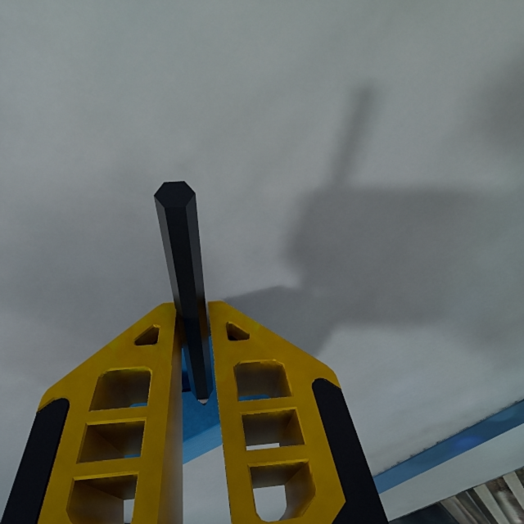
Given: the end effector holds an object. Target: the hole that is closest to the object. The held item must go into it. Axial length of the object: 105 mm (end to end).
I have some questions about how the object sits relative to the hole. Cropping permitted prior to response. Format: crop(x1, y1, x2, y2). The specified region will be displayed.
crop(130, 330, 290, 490)
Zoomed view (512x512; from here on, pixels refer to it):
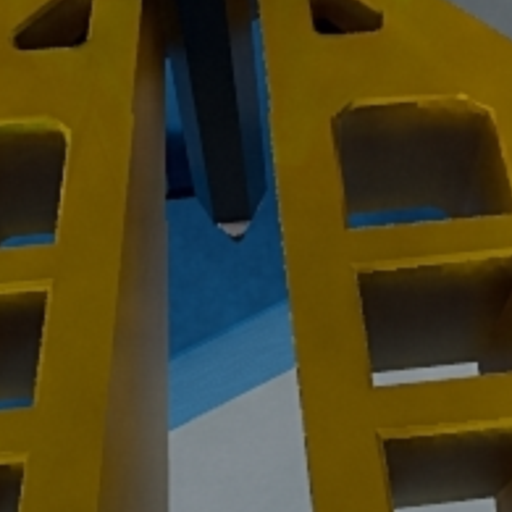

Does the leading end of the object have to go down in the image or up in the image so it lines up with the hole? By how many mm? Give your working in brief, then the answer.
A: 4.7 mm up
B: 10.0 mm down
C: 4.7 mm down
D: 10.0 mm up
Leading end at (237, 237), hole at (178, 160)
Gap along the axis ≈ 5.4 mm
Pushed straight in, it lands at (238, 249)
Its miss has a component of 87.2 px down in the image
Scale that way ≈ 8.76 px/mm
Offset = 87.2 / 8.76 = 10.0 mm
So: D

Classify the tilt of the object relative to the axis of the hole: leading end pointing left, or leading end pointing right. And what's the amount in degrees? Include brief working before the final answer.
Leading end at (237, 237)
50 mm back along its center line: (207, 25)
If it were straight, that would be at (225, 92)
The difference has a component of 22.2 px left
At about 12.07 px/mm, that's 22.2 / 12.07 = 1.8 mm
Its rear end leans asin(1.8 / 50) = 2° that way, so its leading end points right
So: 2° right

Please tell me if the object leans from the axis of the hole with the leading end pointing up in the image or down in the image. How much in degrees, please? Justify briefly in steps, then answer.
Leading end at (237, 237)
50 mm back along its center line: (207, 25)
If it were straight, that would be at (225, 92)
The difference has a component of 67.6 px up in the image
At about 11.5 px/mm, that's 67.6 / 11.5 = 5.9 mm
Its rear end leans asin(5.9 / 50) = 7° that way, so its leading end points down in the image
So: 7° down

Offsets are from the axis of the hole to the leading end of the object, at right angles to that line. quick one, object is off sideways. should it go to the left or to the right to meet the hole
to the left

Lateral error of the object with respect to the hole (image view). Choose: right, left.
Right

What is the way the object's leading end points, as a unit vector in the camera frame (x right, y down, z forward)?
[-0.05, 0.60, 0.80]

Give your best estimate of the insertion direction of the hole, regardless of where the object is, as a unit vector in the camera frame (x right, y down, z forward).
[-0.08, 0.50, 0.86]

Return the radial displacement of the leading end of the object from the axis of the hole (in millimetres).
12.5
